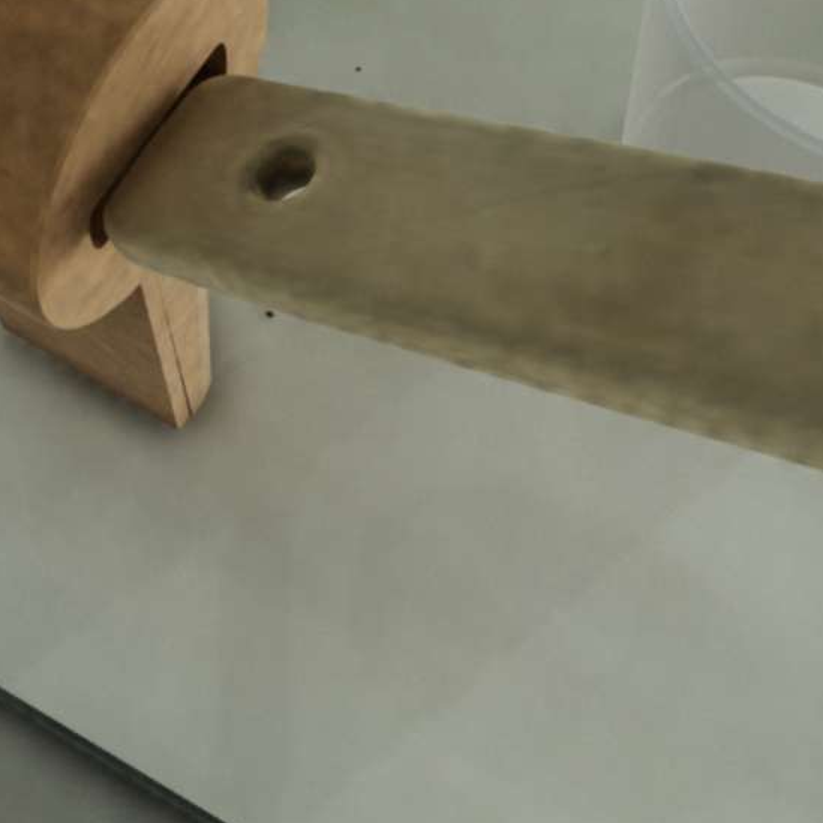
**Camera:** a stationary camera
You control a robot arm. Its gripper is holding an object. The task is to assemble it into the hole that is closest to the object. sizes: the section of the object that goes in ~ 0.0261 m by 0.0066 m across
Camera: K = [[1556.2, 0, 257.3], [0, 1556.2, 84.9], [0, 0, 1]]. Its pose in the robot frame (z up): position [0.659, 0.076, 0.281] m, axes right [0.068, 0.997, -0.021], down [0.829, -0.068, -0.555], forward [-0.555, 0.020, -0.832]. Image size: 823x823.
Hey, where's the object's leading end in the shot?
(153, 158)

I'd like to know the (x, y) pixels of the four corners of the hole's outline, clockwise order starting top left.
(225, 34), (228, 79), (95, 257), (85, 218)

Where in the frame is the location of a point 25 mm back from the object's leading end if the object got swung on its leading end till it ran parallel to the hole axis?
(344, 259)

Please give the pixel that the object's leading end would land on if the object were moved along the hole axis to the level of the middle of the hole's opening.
(138, 151)

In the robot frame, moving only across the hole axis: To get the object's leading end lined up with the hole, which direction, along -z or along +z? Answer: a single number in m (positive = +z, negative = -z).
-0.0043

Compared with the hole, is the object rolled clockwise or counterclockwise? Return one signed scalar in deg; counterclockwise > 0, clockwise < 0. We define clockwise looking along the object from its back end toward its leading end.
-1

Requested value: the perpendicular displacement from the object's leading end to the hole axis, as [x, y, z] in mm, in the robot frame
[-3.3, 2.4, -4.3]

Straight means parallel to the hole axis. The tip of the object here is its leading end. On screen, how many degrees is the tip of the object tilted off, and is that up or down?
11°, down

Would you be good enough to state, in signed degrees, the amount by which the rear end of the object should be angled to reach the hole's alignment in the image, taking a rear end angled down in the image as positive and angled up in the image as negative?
+11°

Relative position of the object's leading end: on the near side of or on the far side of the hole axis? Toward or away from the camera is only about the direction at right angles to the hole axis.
Near side

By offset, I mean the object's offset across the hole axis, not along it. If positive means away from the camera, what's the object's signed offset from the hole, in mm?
-5.6 mm

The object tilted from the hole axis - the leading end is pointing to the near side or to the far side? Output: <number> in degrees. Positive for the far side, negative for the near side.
22

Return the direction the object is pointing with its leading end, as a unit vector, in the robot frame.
[-0.52, -0.75, -0.41]

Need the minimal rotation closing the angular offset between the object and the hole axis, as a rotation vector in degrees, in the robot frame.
[-20, 14, -1]
